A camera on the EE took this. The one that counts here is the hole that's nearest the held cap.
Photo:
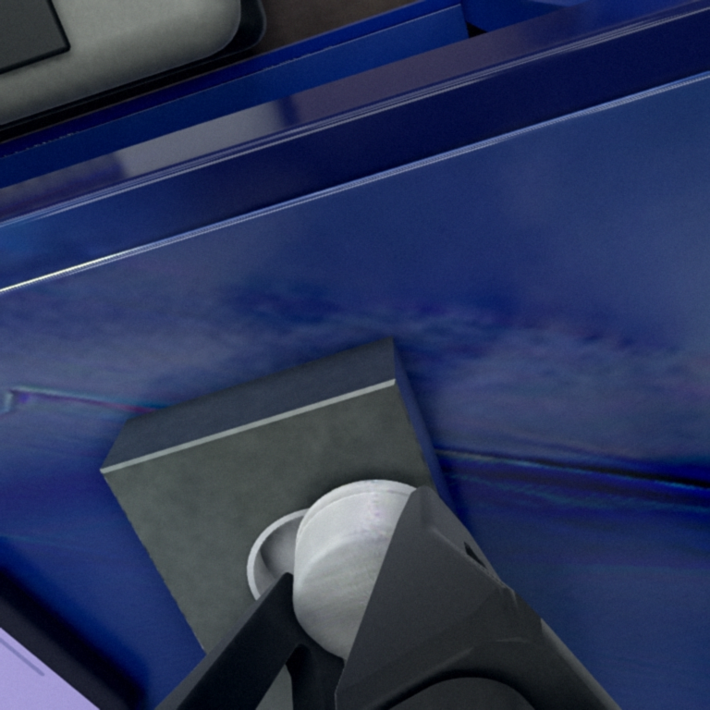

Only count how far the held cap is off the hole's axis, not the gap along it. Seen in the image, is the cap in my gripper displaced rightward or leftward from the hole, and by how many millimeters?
Rightward, 9.0 mm

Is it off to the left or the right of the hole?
right

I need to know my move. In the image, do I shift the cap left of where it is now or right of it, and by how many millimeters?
Left of it, 9.0 mm

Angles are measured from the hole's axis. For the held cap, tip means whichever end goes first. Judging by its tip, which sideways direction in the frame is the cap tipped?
Left

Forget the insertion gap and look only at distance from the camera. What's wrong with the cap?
Too close to the camera.

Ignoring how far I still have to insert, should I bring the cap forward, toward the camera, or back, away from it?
I should bring it back.
